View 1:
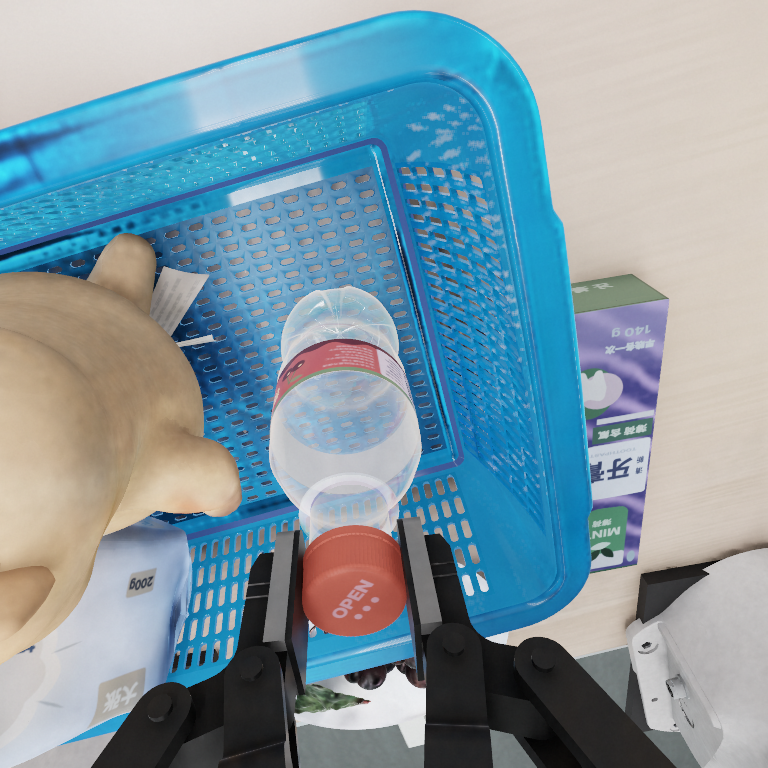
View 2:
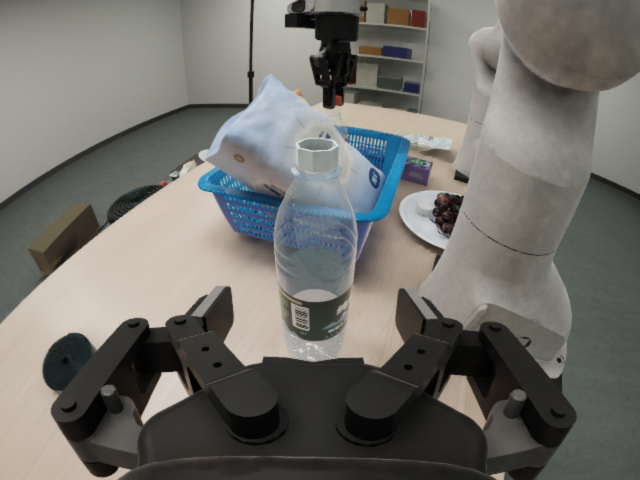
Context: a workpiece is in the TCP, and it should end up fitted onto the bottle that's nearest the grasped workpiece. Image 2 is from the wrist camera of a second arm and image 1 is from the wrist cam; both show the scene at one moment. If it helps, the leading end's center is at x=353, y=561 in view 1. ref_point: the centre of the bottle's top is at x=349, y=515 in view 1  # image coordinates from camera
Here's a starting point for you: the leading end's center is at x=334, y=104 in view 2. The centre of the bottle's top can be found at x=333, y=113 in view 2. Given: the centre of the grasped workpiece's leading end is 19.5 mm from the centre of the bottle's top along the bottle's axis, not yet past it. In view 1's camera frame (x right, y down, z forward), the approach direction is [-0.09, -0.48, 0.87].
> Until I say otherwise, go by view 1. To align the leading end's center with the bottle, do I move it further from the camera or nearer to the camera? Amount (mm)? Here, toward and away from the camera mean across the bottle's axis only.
0.2 mm nearer

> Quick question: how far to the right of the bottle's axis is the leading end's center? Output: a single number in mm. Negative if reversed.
0.4

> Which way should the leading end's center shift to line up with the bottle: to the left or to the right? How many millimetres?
0.4 mm left
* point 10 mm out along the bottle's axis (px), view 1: x=350, y=537
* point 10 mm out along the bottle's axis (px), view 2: x=333, y=108
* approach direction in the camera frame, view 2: [-0.02, 0.79, 0.61]
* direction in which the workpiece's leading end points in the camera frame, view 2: [-0.02, 0.78, 0.62]
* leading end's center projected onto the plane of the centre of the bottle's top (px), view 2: x=333, y=113
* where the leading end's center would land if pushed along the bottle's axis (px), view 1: x=350, y=515
